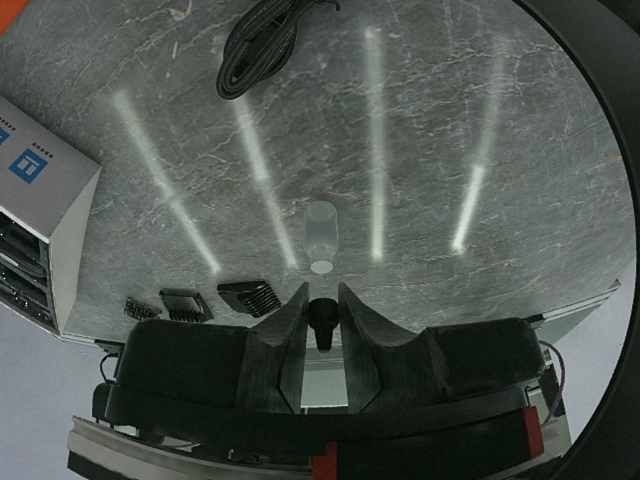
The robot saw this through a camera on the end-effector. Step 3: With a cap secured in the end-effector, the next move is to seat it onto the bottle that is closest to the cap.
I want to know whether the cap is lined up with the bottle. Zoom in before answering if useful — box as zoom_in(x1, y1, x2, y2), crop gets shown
zoom_in(250, 210, 410, 370)
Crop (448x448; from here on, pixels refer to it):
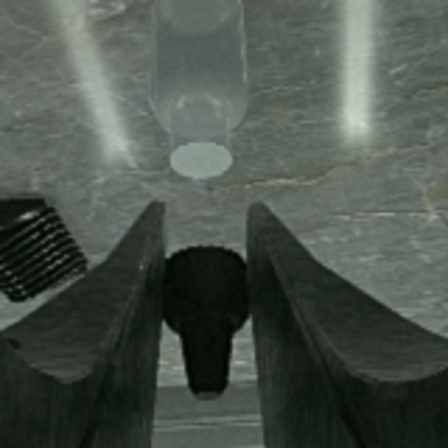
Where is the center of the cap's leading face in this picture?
(204, 265)
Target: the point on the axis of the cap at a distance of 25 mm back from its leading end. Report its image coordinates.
(208, 394)
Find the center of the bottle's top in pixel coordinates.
(200, 160)
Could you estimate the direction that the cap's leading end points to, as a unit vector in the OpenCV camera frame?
[-0.02, -0.75, 0.66]
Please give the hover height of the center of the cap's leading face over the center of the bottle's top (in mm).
18.3 mm
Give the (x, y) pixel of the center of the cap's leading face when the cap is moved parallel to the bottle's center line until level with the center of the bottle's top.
(202, 182)
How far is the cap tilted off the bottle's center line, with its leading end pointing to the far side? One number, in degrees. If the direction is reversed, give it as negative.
-0.1
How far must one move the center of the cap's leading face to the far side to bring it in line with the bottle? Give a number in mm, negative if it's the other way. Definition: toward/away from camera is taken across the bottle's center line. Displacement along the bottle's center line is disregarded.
-7.4
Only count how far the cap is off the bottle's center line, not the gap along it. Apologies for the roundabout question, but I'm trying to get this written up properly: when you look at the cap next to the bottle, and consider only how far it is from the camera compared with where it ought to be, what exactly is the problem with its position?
It's too far from the camera
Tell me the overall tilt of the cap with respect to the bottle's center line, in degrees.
0.2 degrees
